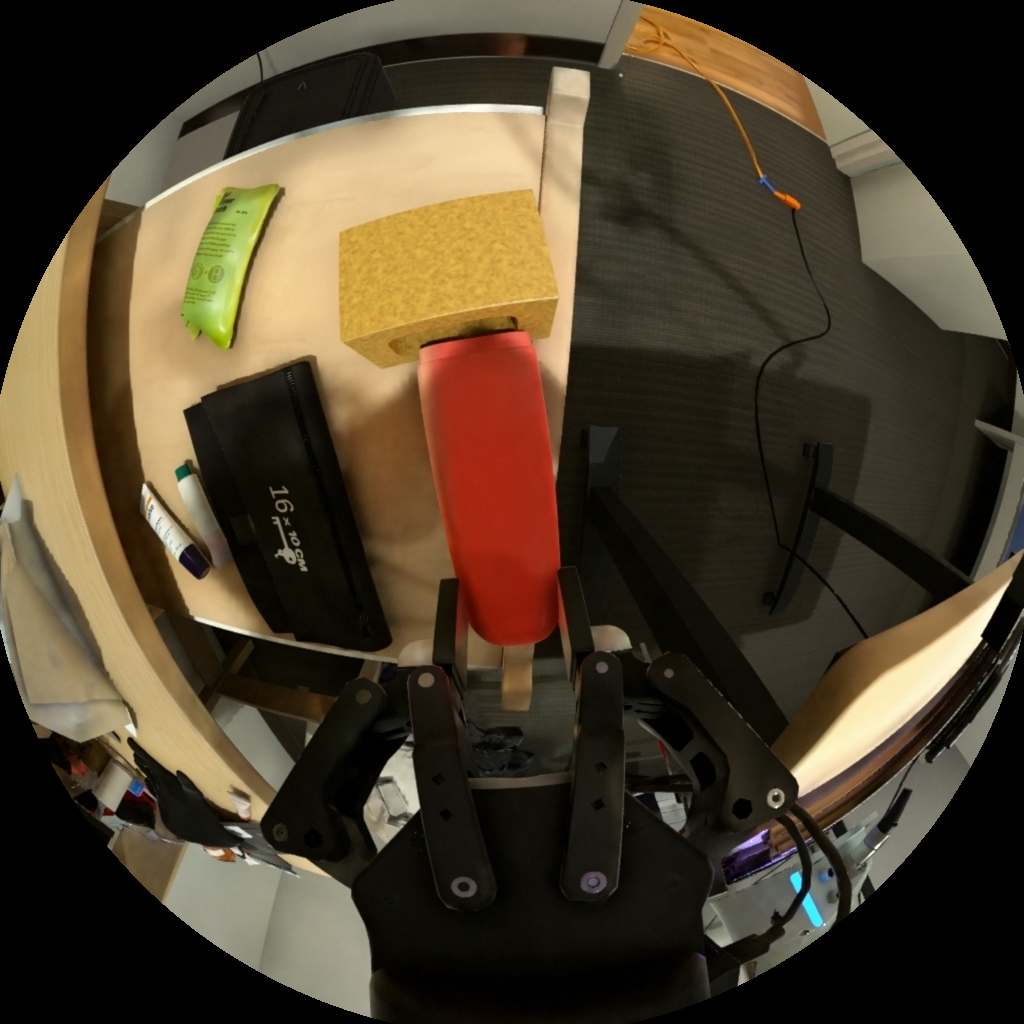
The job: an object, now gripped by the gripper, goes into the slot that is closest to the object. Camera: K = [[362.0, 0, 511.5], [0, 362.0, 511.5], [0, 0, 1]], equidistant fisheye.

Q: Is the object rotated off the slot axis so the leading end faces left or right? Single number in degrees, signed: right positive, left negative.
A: 0

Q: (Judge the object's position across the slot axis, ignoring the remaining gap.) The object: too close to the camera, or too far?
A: Too far

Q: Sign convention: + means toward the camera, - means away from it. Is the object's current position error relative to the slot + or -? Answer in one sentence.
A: The error is -.

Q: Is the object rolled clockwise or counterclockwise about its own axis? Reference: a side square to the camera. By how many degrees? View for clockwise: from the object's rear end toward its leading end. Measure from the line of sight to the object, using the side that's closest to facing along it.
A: counterclockwise, 4°

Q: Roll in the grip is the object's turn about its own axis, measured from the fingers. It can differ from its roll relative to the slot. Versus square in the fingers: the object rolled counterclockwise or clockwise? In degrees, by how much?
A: counterclockwise, 1°

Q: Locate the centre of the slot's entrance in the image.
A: (453, 336)

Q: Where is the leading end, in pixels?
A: (474, 345)

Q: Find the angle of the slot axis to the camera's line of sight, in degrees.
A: 68°

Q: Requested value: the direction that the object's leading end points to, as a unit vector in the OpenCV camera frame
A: [-0.15, -0.98, -0.11]

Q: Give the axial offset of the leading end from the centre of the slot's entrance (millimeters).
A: 2.1 mm

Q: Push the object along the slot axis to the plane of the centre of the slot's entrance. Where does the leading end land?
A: (473, 340)

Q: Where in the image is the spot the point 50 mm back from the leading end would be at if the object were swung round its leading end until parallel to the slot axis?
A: (494, 474)

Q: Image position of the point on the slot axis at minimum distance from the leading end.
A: (454, 341)
